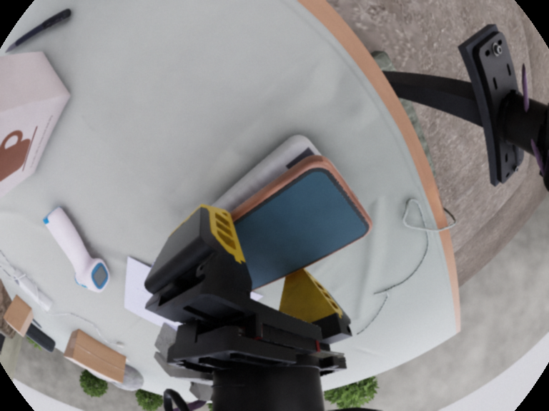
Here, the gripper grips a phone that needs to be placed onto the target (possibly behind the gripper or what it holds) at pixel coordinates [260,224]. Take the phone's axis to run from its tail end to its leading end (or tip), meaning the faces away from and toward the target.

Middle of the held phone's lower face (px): [261, 244]
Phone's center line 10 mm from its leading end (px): [261, 253]
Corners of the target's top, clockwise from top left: [183, 244], [304, 141], [350, 199], [233, 277]
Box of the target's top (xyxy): [183, 141, 350, 277]
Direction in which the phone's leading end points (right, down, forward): [-0.02, -0.63, 0.77]
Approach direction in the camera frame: [-0.06, -0.55, 0.83]
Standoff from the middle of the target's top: 14.8 mm
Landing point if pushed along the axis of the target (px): [261, 232]

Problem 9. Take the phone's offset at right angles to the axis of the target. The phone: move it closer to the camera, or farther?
Closer

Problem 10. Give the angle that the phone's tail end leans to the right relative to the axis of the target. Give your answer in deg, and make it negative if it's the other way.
-1.9

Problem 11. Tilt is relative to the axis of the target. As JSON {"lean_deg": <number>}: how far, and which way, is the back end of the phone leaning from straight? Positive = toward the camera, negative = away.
{"lean_deg": -6.1}

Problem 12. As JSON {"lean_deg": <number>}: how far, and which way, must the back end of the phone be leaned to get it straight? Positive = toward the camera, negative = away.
{"lean_deg": 6.1}
